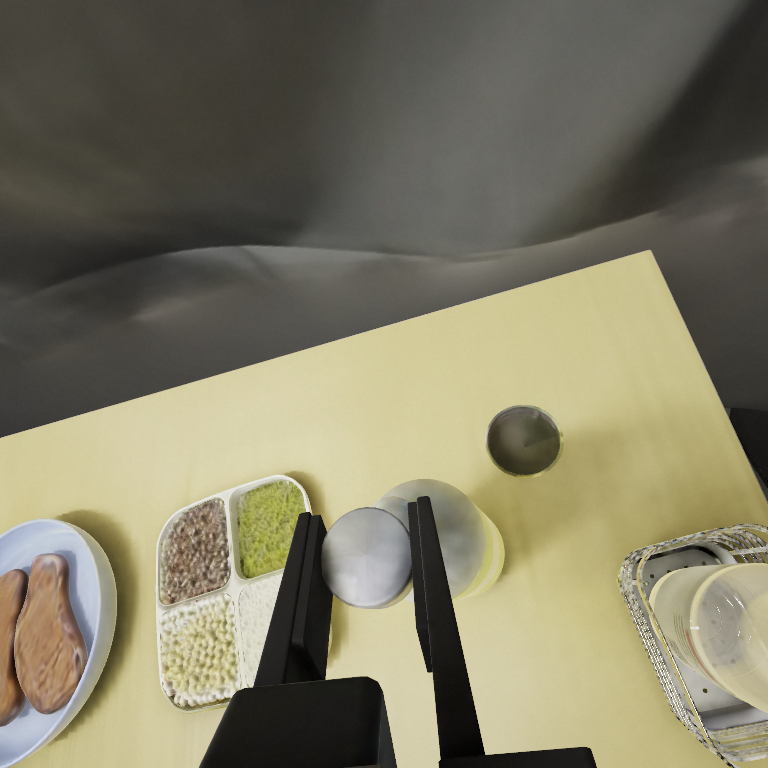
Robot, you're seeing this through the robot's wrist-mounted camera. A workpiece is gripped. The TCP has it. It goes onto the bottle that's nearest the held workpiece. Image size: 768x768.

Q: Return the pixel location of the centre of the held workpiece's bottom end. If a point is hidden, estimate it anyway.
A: (377, 562)
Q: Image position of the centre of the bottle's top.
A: (391, 528)
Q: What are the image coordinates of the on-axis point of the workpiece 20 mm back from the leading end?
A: (367, 556)
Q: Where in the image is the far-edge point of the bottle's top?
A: (362, 522)
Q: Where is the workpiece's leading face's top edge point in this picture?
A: (386, 519)
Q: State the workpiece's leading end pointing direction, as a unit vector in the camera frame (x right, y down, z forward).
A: [0.14, 0.44, 0.89]
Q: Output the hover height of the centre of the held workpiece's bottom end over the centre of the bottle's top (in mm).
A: 38 mm
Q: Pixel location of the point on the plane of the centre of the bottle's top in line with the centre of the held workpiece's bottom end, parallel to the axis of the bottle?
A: (407, 564)
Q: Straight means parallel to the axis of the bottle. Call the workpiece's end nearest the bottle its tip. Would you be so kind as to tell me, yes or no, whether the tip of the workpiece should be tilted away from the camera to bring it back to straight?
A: No
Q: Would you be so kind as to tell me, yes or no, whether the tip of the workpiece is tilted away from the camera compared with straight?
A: Yes
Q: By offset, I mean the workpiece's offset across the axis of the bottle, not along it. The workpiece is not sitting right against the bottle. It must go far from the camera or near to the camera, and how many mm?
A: Far from the camera, by 10 mm.
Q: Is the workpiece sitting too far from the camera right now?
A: No
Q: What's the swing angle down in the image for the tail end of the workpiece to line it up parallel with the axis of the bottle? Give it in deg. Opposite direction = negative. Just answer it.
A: 5
